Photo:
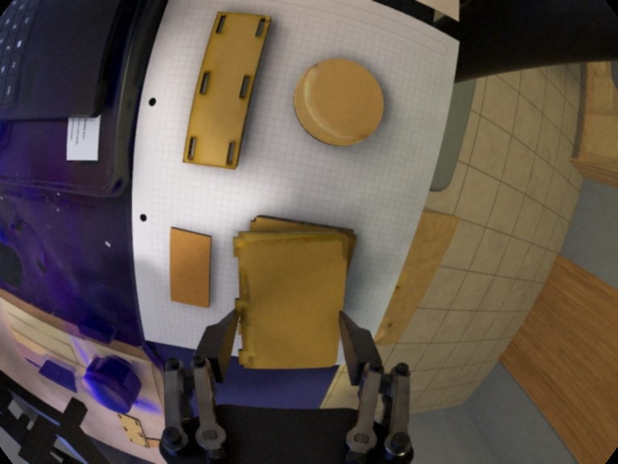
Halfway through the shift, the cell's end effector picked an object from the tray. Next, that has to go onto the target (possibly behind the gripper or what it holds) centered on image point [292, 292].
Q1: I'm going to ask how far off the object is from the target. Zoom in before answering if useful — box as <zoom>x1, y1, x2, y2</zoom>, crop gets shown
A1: <zoom>160, 160, 430, 430</zoom>
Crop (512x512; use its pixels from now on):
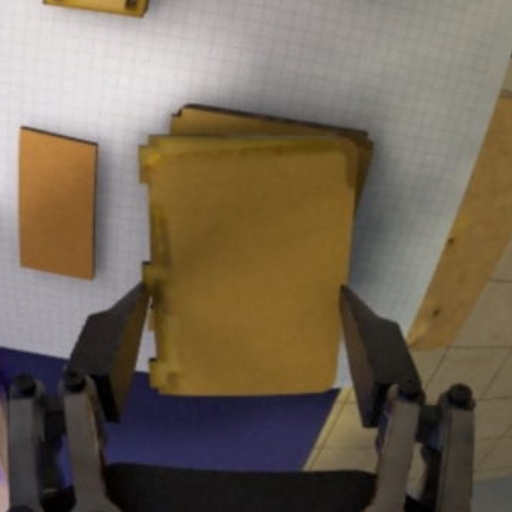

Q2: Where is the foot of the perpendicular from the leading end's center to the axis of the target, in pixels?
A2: (253, 270)

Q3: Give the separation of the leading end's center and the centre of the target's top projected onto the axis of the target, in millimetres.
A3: 13.6 mm

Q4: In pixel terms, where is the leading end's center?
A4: (245, 278)

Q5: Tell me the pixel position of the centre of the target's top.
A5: (251, 250)

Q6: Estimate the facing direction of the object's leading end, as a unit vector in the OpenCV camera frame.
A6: [-0.10, -0.16, 0.98]

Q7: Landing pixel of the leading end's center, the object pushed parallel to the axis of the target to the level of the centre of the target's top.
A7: (243, 257)

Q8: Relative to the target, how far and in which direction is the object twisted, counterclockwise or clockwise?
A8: It's twisted 8° counterclockwise.

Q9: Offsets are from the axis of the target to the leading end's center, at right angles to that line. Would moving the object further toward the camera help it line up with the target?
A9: Yes

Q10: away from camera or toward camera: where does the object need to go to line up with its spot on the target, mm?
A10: toward camera, 3.2 mm

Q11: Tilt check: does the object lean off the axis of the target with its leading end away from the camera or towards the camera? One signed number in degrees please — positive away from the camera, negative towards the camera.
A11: 11

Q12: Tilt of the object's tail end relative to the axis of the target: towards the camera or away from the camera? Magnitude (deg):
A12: towards, 11°

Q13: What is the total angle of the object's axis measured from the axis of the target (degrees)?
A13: 11°
